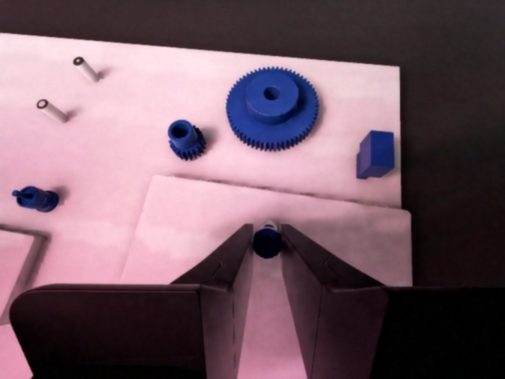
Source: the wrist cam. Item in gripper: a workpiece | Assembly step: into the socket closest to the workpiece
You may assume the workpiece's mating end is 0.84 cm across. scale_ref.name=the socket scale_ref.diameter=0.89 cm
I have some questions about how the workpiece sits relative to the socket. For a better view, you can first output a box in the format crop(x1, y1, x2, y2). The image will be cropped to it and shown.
crop(220, 190, 320, 290)
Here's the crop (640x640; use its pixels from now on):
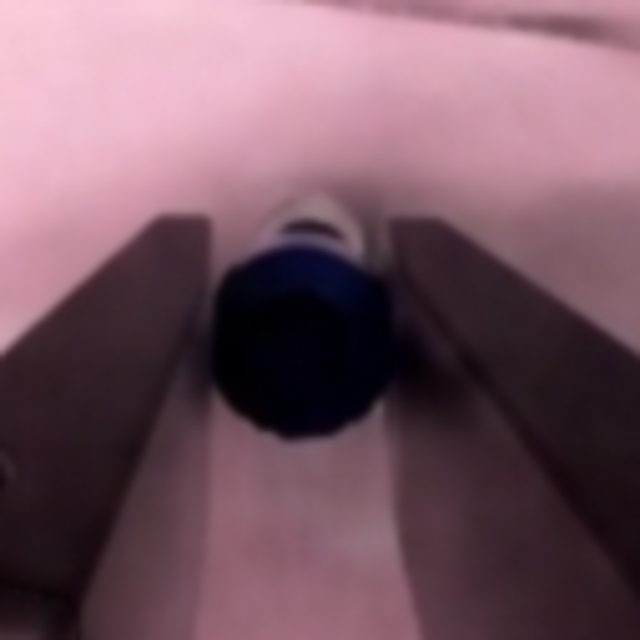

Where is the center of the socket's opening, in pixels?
[310, 247]

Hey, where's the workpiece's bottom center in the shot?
[304, 274]

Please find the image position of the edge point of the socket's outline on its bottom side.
[311, 301]

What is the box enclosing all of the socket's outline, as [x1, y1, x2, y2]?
[258, 195, 362, 300]

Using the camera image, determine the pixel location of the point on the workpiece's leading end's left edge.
[255, 274]

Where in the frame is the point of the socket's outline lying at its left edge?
[257, 248]

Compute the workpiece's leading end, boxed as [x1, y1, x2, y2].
[256, 225, 353, 323]

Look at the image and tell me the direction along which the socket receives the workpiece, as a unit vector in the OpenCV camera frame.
[0.06, 0.29, 0.95]

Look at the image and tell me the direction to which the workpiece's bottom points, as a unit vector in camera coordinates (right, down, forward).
[0.07, 0.04, 1.00]

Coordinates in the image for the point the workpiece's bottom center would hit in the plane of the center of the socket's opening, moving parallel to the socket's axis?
[304, 277]

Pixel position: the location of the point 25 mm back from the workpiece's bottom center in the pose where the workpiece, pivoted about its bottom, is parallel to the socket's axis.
[306, 232]

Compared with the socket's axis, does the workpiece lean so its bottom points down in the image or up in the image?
up

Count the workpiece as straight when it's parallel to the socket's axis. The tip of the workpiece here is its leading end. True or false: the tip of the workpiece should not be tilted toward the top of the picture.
True

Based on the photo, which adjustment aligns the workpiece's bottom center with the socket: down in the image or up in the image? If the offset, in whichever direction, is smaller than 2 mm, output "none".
up

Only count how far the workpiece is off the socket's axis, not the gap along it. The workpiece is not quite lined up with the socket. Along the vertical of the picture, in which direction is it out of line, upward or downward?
Downward

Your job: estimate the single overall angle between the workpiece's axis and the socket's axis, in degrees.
15°
